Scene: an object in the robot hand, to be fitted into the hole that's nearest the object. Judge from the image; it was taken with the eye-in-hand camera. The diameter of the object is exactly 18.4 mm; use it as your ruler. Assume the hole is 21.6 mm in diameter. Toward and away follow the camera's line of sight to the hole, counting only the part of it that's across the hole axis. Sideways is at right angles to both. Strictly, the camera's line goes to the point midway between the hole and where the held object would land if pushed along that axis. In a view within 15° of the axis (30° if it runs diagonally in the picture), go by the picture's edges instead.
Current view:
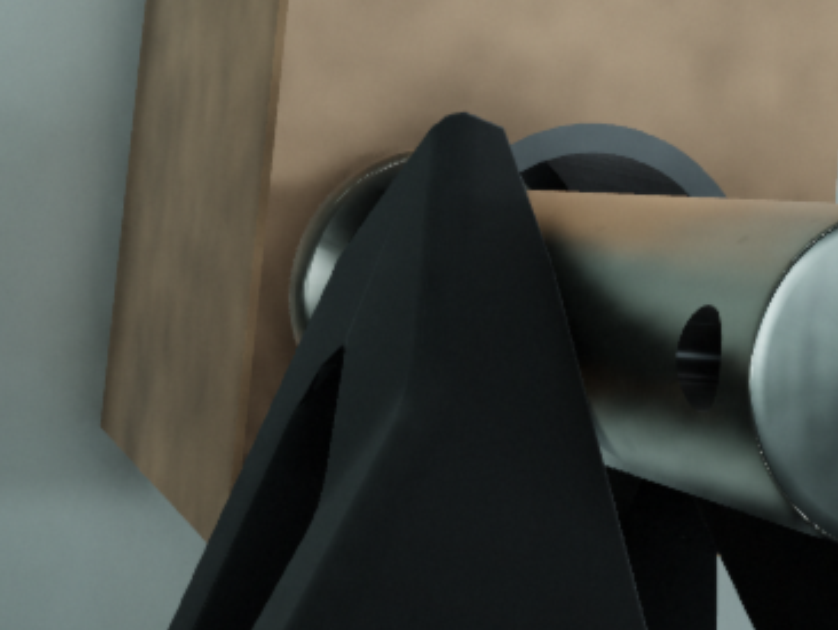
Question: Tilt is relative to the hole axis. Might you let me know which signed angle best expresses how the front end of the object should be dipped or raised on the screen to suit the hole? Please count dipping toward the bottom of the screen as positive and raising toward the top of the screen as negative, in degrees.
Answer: -4°

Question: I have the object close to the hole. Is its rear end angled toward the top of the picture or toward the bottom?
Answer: Top

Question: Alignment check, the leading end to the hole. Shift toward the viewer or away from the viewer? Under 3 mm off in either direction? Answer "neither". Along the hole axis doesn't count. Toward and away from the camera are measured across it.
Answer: Away

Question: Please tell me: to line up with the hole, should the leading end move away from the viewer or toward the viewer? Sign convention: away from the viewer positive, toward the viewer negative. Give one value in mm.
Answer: 11.9

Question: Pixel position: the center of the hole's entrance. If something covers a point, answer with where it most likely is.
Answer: (587, 312)

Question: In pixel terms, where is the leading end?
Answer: (425, 290)

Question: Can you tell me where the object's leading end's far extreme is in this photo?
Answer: (549, 337)

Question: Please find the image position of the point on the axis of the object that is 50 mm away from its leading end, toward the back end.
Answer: (760, 352)

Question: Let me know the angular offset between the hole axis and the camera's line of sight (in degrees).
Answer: 23 degrees

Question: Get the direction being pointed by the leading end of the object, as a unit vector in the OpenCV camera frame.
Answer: [-0.40, 0.12, 0.91]

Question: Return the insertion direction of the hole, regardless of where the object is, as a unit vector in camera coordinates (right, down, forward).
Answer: [-0.40, 0.06, 0.92]

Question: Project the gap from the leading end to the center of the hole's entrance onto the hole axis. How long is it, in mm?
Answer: 1.5 mm

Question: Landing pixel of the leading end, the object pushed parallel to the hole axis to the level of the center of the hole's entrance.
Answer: (418, 287)

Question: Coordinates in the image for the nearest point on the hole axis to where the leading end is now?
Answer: (595, 315)
